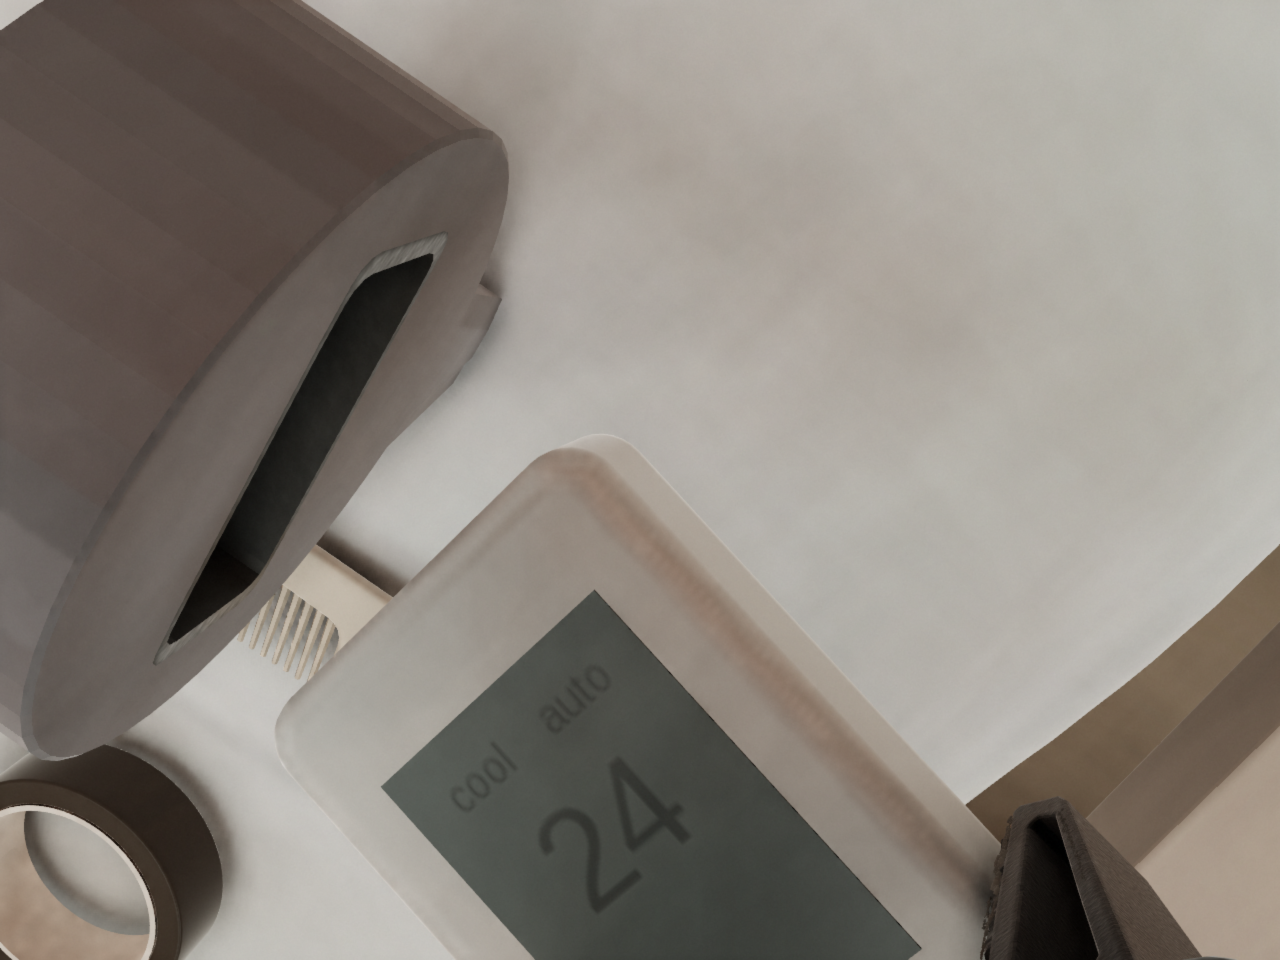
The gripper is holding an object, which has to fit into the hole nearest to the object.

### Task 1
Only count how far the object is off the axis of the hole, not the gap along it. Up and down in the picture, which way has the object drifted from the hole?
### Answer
Down
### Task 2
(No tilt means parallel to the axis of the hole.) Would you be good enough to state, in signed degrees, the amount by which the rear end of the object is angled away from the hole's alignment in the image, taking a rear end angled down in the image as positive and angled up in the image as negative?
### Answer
+13°
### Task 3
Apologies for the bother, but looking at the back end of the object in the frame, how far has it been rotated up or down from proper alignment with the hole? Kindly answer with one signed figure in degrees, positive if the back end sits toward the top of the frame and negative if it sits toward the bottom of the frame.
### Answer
-13°
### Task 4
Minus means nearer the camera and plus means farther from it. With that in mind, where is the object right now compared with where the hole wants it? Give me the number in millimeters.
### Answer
-14.9 mm
